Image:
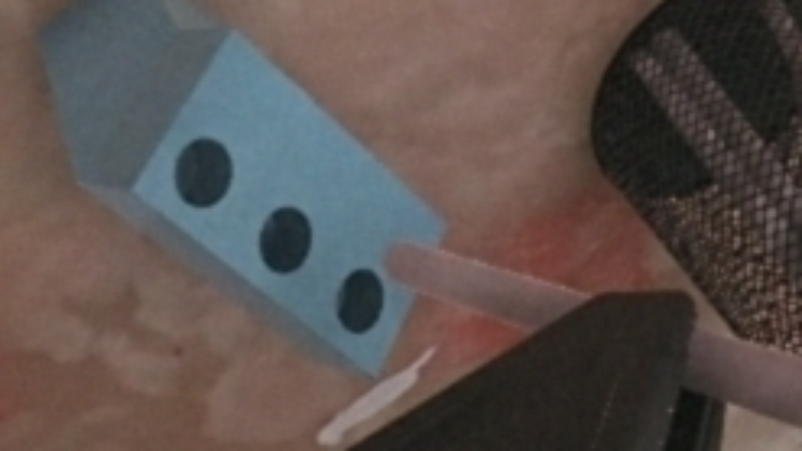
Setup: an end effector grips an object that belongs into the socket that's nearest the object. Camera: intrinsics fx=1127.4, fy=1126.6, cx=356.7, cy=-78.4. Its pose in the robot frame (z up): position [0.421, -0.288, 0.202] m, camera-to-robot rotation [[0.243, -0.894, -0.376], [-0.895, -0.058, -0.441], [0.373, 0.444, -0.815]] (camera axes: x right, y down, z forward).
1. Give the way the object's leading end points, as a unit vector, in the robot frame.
[-0.49, 0.15, -0.86]

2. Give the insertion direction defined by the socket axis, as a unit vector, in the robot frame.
[-0.53, 0.24, -0.81]

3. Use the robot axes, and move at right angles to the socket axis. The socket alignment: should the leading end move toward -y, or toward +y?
-y

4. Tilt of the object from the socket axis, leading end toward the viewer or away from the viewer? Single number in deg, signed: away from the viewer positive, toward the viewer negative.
4.3

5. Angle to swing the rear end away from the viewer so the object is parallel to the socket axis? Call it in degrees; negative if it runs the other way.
4.3

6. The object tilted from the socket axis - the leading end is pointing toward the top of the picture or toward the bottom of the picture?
Up

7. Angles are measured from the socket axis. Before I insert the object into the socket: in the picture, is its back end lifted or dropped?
Dropped

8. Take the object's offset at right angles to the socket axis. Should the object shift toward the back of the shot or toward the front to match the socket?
Toward the back
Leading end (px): (391, 258)
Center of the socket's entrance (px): (286, 240)
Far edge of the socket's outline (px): (311, 244)
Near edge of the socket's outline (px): (259, 235)
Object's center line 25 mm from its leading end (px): (505, 296)
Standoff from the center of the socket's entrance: 31.7 mm
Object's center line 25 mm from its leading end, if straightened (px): (518, 281)
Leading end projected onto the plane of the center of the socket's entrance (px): (266, 236)
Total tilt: 6.4°
